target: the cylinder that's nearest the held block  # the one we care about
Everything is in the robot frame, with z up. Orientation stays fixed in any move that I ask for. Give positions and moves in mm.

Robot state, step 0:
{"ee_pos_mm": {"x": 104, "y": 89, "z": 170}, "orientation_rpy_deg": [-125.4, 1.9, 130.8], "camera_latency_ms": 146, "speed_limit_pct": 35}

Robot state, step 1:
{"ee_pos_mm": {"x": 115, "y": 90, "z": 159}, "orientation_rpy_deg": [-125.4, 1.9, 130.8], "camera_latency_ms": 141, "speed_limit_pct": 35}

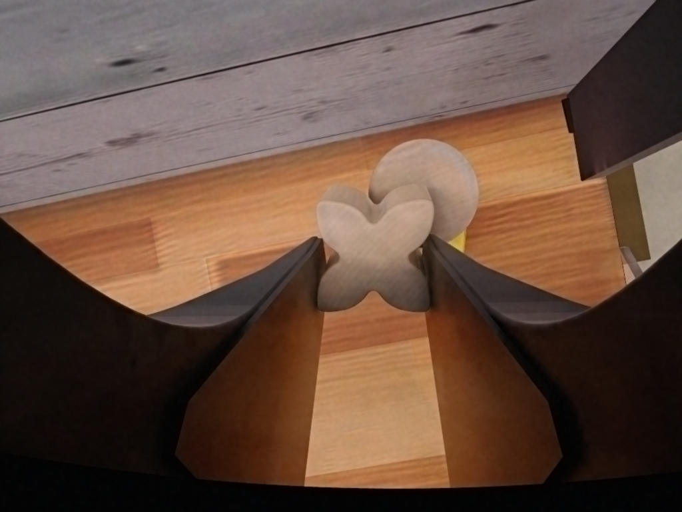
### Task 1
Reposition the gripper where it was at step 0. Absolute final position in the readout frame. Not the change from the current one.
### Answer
{"x": 104, "y": 89, "z": 170}

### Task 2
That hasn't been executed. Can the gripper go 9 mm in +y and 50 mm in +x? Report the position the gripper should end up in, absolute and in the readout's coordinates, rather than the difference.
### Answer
{"x": 165, "y": 99, "z": 159}
